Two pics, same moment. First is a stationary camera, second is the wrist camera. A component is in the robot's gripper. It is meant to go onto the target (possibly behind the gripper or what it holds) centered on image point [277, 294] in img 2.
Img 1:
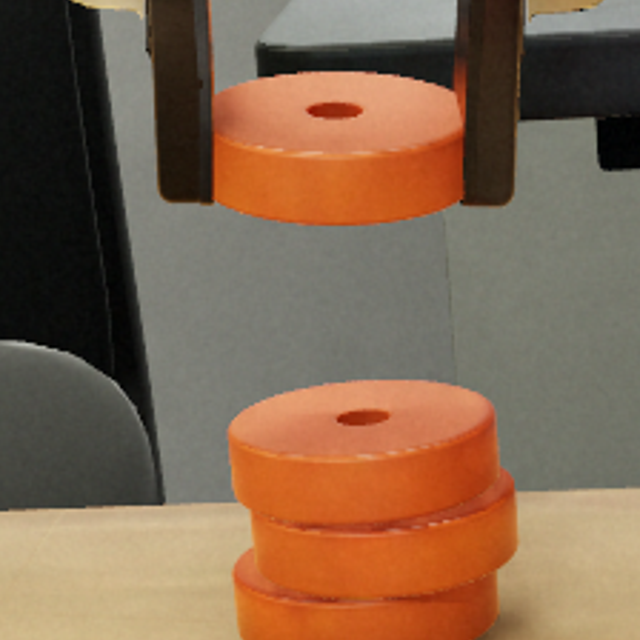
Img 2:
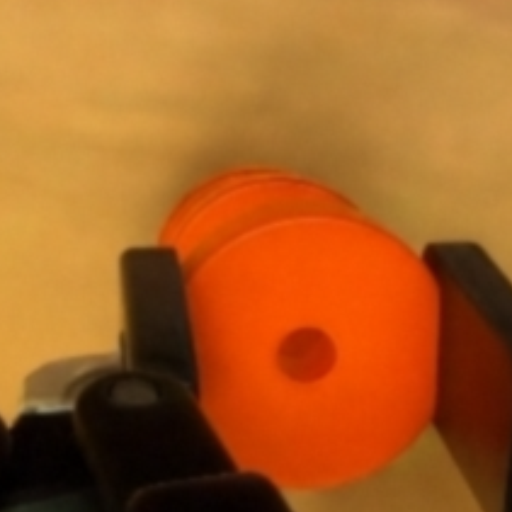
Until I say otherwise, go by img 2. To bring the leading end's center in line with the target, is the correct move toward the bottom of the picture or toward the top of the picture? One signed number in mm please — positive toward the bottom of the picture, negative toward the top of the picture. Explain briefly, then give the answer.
Leading end at (296, 332), target at (277, 294)
Gap along the axis ≈ 32.2 mm
Pushed straight on, it lands at (275, 291)
Its miss has a component of 2.4 px toward the top of the picture
Scale that way ≈ 6.22 px/mm
Offset = 2.4 / 6.22 = 0.4 mm
Final answer: +0.4
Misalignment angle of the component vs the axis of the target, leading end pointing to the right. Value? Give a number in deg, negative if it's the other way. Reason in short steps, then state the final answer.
Leading end at (296, 332)
10 mm back along its center line: (309, 356)
If it were straight, that would be at (304, 348)
The difference has a component of 5.3 px to the right
At about 7.99 px/mm, that's 5.3 / 7.99 = 0.7 mm
Its tail end leans asin(0.7 / 10) = 4° that way, so its leading end points to the left
Final answer: -4
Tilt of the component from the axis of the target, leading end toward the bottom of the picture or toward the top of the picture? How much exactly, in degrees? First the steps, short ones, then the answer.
Leading end at (296, 332)
10 mm back along its center line: (309, 356)
If it were straight, that would be at (304, 348)
The difference has a component of 8.4 px toward the bottom of the picture
At about 7.76 px/mm, that's 8.4 / 7.76 = 1.1 mm
Its tail end leans asin(1.1 / 10) = 6° that way, so its leading end points toward the top of the picture
Final answer: Up, 6 deg
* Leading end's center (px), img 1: (338, 184)
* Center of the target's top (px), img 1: (361, 416)
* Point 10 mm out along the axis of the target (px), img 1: (355, 345)
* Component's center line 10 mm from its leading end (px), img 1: (337, 111)
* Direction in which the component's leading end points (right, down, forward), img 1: [-0.03, 0.88, 0.47]
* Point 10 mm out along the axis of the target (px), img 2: (283, 305)
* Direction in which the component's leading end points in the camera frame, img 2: [0.00, -0.24, 0.97]
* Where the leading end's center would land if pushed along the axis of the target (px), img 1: (358, 415)
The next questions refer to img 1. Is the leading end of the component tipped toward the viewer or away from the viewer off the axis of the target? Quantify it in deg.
Away, 6 deg
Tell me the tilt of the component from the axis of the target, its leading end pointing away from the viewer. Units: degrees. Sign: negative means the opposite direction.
+6
